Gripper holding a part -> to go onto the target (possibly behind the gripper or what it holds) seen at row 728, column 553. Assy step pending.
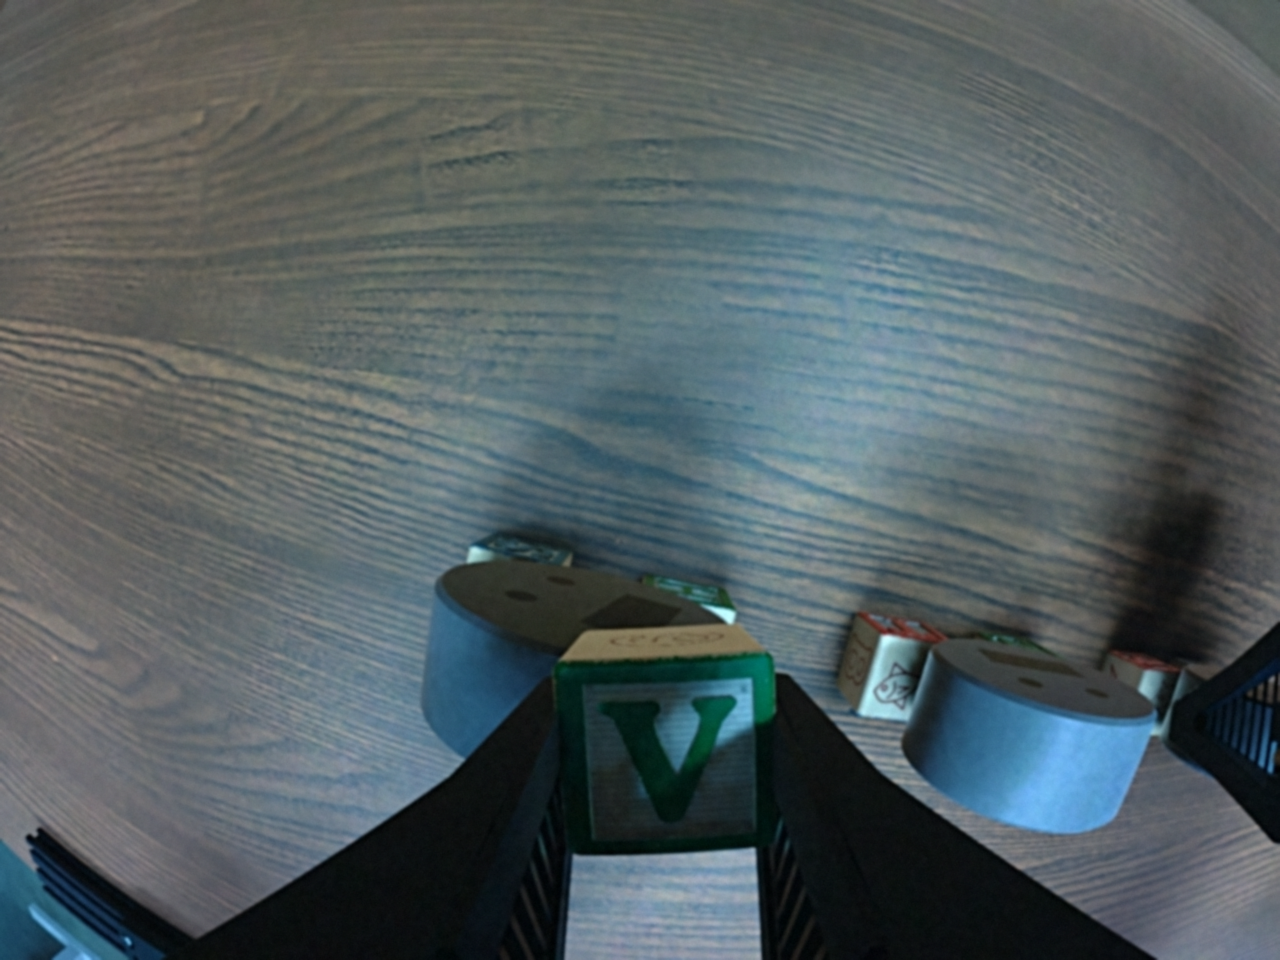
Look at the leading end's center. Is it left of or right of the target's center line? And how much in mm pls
19.7 mm right
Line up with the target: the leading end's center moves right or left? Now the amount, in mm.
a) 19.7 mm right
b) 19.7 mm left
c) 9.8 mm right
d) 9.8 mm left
b
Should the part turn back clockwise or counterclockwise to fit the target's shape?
clockwise
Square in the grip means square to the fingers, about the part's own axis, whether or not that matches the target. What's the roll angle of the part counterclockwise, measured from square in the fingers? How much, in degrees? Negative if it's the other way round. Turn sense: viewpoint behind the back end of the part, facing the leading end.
2
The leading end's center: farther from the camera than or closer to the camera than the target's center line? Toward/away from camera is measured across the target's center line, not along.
Closer
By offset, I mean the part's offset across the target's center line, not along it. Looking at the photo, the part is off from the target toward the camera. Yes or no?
Yes
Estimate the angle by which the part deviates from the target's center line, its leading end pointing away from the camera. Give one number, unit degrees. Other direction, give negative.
9
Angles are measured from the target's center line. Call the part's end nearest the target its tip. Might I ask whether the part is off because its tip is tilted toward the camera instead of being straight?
No
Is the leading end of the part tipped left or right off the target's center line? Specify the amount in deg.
2° right
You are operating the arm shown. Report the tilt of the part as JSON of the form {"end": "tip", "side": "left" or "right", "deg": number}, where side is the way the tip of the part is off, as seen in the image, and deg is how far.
{"end": "tip", "side": "right", "deg": 2}
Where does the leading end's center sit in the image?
(665, 706)
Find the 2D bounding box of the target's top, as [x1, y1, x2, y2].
[499, 643, 613, 803]
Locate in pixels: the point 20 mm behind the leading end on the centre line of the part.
(666, 740)
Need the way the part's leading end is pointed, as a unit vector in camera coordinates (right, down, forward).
[0.03, 0.11, 0.99]
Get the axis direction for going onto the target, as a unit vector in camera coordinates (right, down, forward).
[0.03, -0.04, 1.00]
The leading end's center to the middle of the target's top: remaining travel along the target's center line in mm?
4.1 mm
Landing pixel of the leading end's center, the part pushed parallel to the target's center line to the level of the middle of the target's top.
(664, 697)
